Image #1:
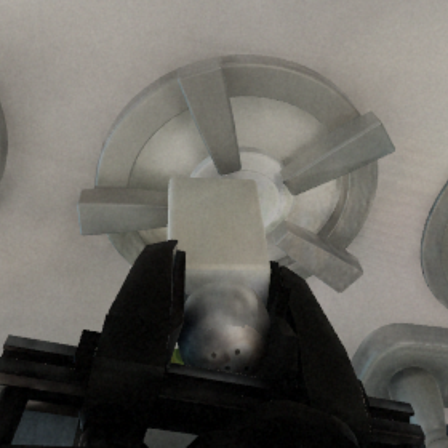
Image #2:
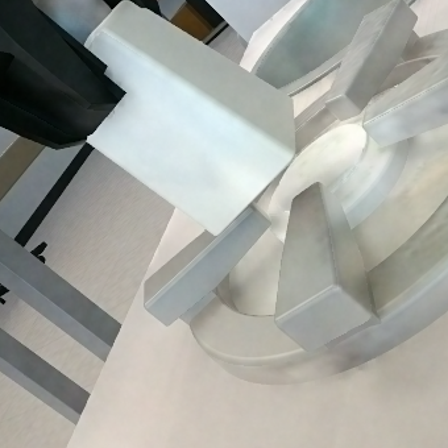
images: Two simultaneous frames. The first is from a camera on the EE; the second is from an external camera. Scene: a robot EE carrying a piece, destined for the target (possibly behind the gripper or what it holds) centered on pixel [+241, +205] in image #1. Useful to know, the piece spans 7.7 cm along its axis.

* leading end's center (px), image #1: (211,216)
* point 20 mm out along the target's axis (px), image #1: (247,234)
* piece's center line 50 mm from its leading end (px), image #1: (216,296)
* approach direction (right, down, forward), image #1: [-0.10, -0.48, 0.87]
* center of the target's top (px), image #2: (317,165)
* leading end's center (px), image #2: (255,165)
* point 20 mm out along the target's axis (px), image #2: (274,122)
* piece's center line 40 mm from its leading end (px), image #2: (139,87)
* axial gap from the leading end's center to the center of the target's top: 18.6 mm
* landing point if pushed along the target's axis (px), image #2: (299,206)
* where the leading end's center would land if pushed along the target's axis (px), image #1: (208,190)
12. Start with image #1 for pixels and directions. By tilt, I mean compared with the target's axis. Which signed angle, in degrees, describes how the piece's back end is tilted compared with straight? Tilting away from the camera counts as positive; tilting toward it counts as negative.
-9.2°
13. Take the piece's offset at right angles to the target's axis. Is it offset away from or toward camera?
Toward
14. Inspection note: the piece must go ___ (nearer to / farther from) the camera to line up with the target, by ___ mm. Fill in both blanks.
Farther from, 10.5 mm
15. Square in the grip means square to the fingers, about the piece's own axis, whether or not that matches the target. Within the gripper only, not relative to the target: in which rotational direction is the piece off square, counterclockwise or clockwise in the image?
Counterclockwise
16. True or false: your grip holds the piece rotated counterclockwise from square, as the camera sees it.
True
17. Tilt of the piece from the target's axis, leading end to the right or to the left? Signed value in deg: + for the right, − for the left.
0.2
